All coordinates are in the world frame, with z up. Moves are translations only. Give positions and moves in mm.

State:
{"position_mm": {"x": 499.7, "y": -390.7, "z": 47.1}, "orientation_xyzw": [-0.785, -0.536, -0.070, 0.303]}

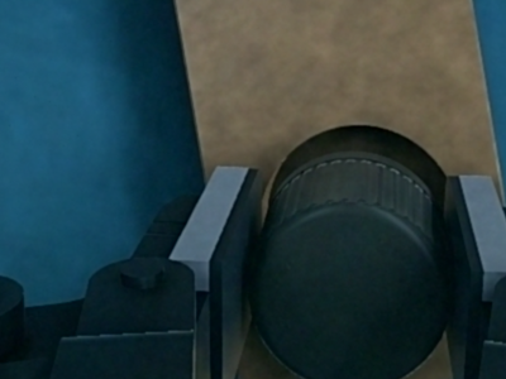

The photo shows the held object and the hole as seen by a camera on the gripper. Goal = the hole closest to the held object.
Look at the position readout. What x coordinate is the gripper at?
499.7

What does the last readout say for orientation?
[-0.785, -0.536, -0.070, 0.303]
